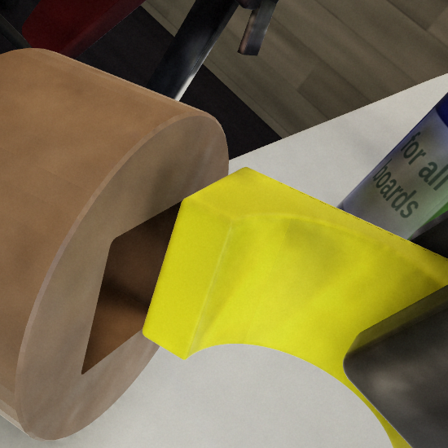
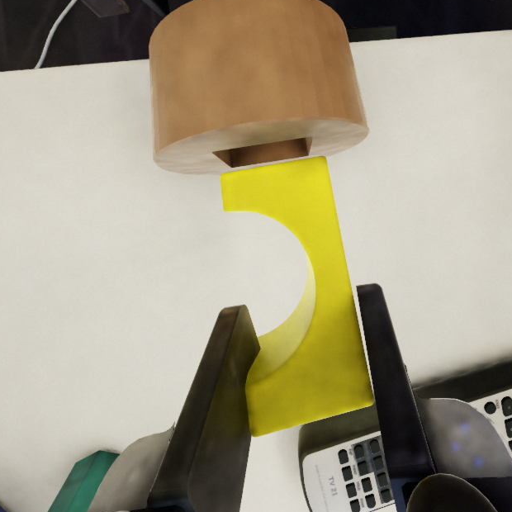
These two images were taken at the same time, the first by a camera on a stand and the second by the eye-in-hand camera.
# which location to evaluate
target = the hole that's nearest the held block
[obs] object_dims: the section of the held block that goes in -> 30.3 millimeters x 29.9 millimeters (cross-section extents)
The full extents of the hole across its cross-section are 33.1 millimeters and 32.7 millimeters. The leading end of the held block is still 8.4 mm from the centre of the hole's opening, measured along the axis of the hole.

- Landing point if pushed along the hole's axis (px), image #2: [270, 145]
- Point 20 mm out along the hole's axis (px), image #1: [222, 328]
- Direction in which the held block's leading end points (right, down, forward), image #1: [-0.81, -0.41, 0.41]

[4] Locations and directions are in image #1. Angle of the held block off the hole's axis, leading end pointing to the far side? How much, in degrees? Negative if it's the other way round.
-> -1

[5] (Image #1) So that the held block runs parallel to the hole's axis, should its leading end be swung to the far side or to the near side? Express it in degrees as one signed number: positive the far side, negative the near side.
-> 1

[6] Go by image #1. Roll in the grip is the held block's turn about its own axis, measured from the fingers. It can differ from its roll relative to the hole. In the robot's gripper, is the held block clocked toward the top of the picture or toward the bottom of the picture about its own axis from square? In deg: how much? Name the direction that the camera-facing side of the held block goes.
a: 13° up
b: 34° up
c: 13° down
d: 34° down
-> a
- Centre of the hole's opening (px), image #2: [267, 154]
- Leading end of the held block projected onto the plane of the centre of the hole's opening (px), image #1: [158, 228]
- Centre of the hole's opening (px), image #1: [139, 282]
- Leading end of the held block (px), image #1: [193, 245]
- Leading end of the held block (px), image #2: [274, 170]
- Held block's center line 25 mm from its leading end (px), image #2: [287, 252]

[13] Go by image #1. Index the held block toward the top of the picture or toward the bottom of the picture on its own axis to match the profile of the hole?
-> Down
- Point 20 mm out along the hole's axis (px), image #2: [274, 209]

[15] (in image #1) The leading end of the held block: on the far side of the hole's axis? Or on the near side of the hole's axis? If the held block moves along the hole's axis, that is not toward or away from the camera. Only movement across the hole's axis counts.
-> Near side
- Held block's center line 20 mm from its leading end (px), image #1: [285, 292]

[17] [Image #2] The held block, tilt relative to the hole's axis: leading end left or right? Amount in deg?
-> 1° left
